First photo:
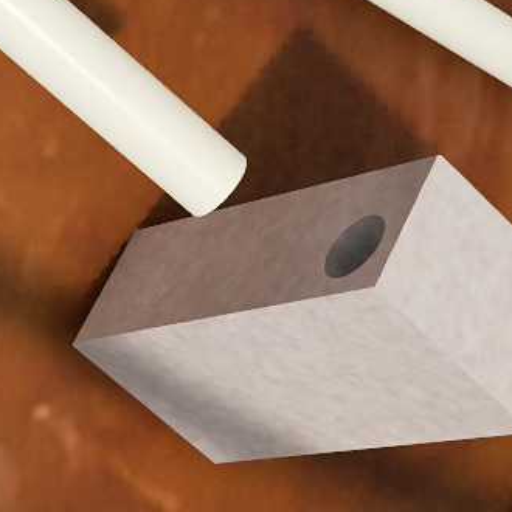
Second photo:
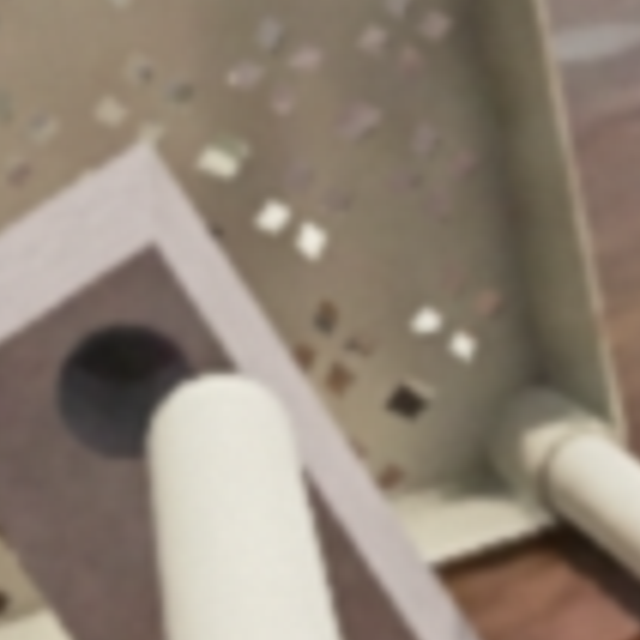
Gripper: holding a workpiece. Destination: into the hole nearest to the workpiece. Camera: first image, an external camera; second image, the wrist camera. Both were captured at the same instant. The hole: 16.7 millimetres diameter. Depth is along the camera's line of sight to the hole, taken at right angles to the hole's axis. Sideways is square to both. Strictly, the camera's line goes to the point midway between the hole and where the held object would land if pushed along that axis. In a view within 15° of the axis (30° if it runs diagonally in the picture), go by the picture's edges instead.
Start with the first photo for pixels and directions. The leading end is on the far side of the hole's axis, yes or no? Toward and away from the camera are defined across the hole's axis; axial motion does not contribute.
no

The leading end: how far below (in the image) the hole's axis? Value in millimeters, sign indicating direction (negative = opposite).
9.8

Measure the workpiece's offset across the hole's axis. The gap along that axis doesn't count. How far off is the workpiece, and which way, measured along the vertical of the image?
9.8 mm toward the bottom

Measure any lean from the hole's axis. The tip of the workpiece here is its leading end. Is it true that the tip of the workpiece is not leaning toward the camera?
No

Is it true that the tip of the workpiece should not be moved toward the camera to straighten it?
Yes
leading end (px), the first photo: [219, 186]
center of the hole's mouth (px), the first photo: [354, 246]
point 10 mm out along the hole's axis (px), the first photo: [323, 217]
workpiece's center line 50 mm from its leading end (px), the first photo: [34, 25]
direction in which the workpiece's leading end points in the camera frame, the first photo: [0.71, 0.61, 0.35]
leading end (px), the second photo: [219, 442]
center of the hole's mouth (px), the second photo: [125, 392]
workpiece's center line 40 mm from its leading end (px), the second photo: [250, 629]
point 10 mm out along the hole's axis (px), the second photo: [126, 420]
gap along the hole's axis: 34.7 mm
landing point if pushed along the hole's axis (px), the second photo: [206, 341]
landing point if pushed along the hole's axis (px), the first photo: [332, 289]

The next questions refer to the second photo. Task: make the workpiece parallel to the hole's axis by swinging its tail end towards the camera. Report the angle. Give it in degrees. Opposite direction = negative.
5

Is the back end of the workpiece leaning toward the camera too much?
No
